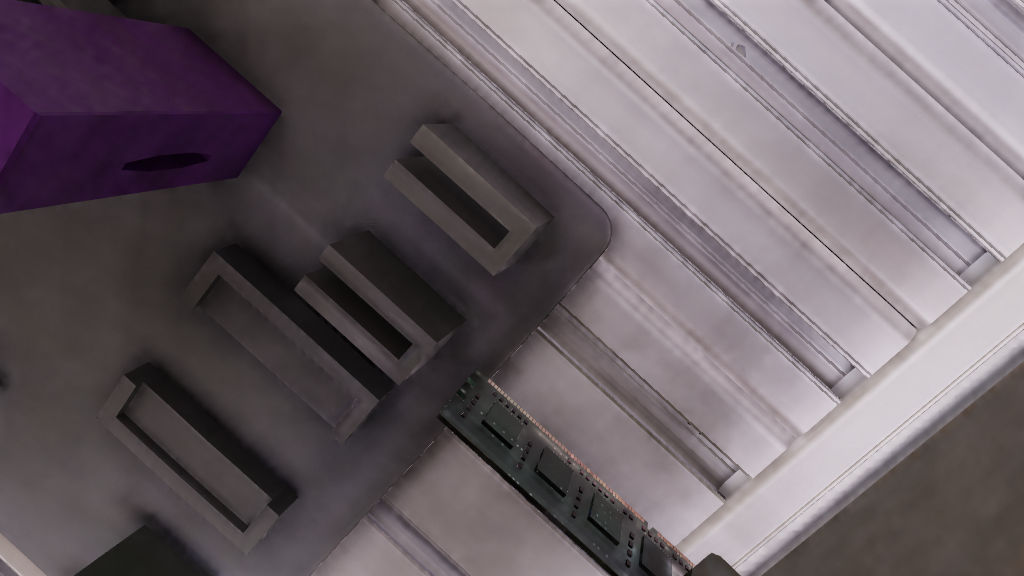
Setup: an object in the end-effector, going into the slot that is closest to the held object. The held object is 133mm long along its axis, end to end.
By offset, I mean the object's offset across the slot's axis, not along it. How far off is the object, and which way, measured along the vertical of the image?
4.5 mm toward the top

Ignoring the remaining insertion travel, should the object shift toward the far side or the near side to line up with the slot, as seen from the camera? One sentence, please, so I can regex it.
It should shift toward the far side.
